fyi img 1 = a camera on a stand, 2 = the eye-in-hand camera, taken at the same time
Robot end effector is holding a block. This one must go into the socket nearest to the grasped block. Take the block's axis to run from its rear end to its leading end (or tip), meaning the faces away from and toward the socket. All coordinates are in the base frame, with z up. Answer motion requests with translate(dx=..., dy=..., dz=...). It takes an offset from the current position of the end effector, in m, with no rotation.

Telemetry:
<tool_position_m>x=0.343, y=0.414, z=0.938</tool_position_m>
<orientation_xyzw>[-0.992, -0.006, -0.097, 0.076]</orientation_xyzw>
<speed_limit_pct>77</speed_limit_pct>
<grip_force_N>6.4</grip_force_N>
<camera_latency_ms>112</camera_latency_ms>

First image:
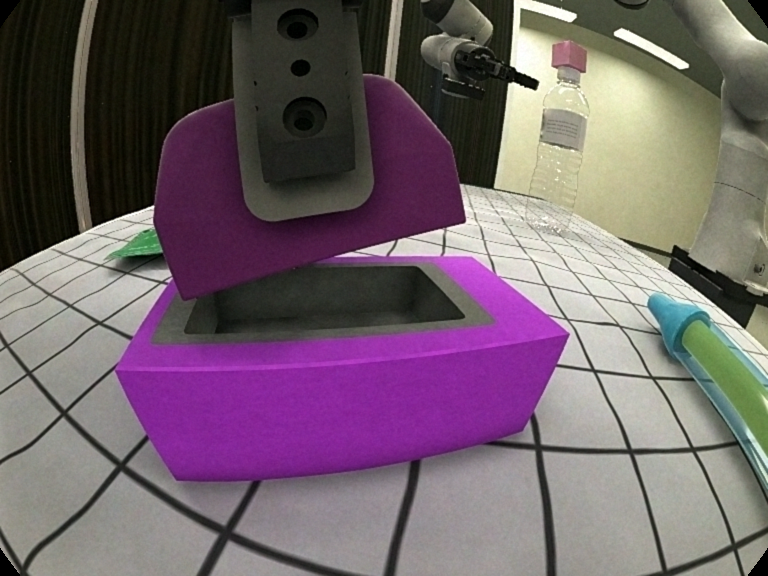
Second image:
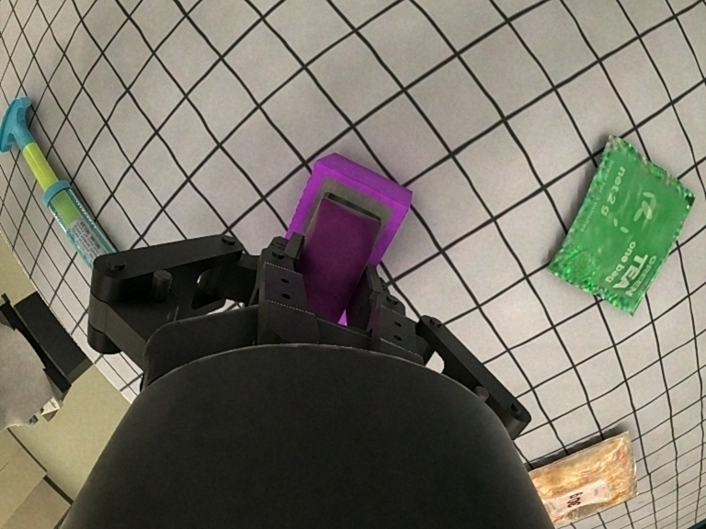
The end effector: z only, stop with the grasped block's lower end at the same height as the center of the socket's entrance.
translate(dx=0.000, dy=0.000, dz=-0.012)
